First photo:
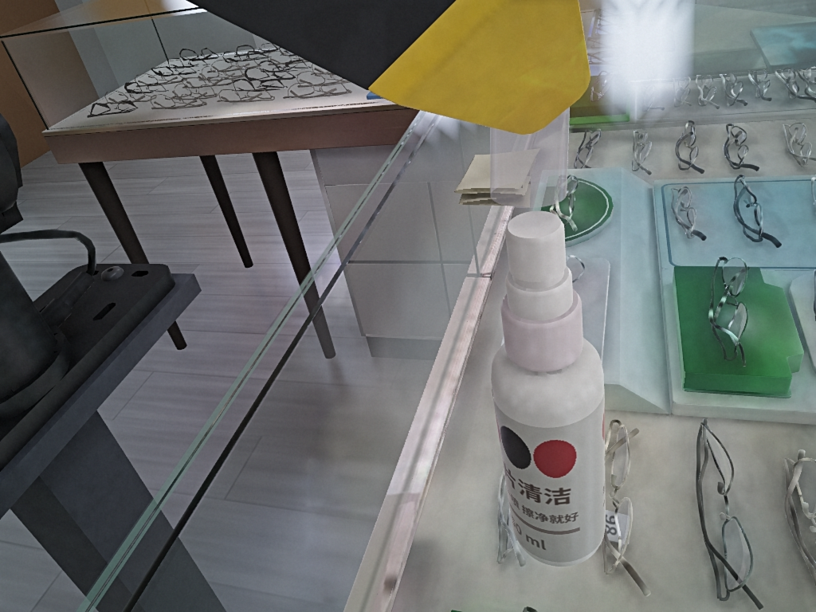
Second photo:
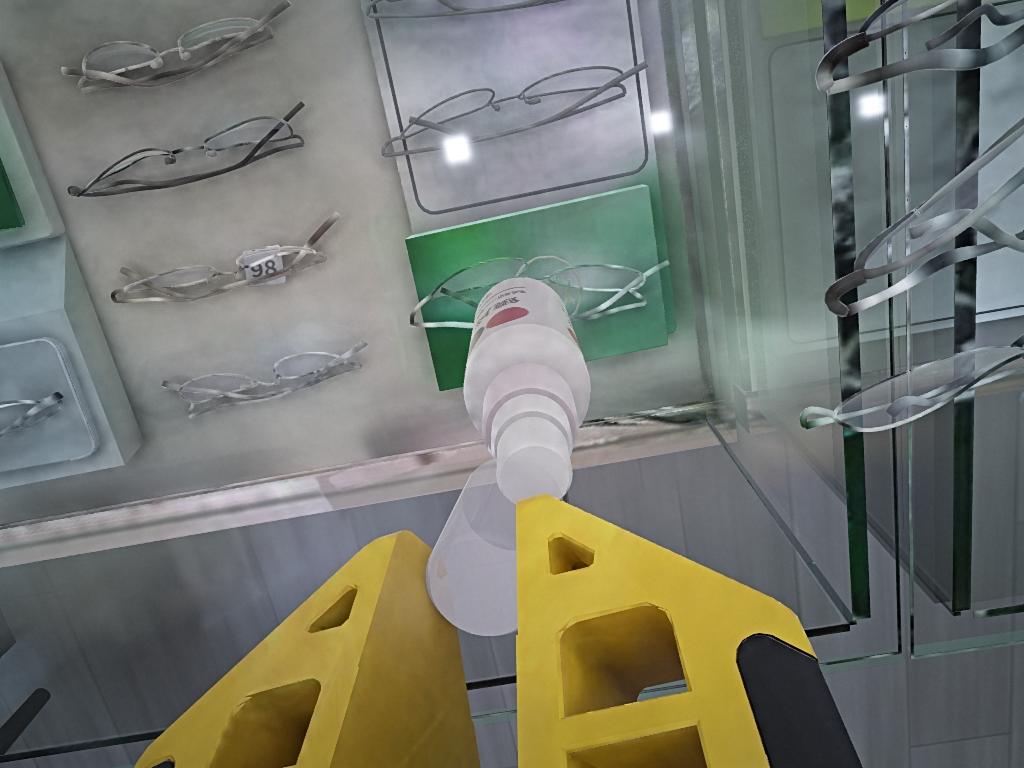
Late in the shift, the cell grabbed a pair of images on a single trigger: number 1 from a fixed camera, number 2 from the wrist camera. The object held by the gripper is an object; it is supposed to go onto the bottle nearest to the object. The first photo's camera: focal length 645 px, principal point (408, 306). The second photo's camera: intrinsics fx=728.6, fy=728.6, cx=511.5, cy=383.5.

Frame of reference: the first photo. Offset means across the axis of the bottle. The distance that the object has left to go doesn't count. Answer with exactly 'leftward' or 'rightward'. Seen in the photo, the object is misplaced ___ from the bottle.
leftward
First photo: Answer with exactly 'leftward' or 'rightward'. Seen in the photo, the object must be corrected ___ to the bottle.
rightward
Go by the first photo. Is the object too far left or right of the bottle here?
left
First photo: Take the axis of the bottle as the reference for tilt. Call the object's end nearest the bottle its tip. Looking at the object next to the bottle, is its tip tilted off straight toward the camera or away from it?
Its tip is tilted off toward the camera.
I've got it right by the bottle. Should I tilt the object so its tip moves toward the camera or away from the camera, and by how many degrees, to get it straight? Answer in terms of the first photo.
Tip away from the camera, 7°
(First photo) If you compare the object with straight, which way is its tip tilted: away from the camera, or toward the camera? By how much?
Toward the camera, 7 degrees
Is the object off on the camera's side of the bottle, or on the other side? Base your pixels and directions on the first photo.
the other side
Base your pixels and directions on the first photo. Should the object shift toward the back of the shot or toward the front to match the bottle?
Toward the front
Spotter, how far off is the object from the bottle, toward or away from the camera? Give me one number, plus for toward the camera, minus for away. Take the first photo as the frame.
-4.1 mm
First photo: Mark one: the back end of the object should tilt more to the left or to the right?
left
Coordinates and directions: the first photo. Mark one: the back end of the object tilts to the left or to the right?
right
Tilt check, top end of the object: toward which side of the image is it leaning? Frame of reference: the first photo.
Right
